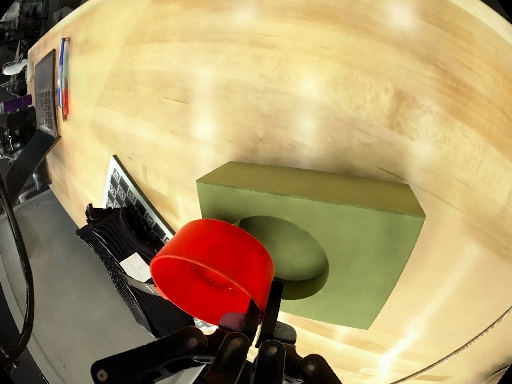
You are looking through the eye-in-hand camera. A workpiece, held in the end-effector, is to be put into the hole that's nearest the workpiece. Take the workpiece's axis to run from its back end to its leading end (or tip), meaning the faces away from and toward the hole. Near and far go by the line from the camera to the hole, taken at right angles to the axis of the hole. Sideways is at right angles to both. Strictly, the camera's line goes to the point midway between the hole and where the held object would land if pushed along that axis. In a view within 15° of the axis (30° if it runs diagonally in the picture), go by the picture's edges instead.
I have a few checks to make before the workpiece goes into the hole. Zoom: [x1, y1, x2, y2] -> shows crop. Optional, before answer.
[120, 94, 410, 384]
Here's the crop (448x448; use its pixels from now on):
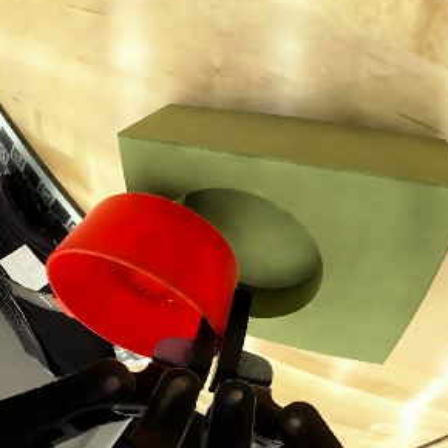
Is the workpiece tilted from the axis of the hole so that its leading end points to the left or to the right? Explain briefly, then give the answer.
Leading end at (161, 254)
30 mm back along its center line: (132, 308)
If it were straight, that would be at (121, 300)
The difference has a component of 12.6 px to the right
At about 2.61 px/mm, that's 12.6 / 2.61 = 4.8 mm
Its back end leans asin(4.8 / 30) = 9° that way, so its leading end points to the left
=> Left
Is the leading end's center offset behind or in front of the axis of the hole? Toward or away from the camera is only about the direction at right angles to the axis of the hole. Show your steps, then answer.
Leading end at (161, 254), hole at (236, 262)
Gap along the axis ≈ 8.1 mm
Pushed straight in, it lands at (170, 243)
Its miss has a component of 20.6 px away from the viewer
Scale that way ≈ 1.47 px/mm
Offset = 20.6 / 1.47 = 14.0 mm
=> Behind
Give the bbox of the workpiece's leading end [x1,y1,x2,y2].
[93, 190, 238, 301]
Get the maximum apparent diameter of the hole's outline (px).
171
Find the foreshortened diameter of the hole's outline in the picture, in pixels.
118
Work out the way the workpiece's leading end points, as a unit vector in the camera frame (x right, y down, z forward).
[0.27, -0.49, 0.83]
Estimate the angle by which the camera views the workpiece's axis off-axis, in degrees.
54
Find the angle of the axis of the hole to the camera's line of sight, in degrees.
48
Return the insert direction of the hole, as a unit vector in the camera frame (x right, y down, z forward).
[0.41, -0.40, 0.82]
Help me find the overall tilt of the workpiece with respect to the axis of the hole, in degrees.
9
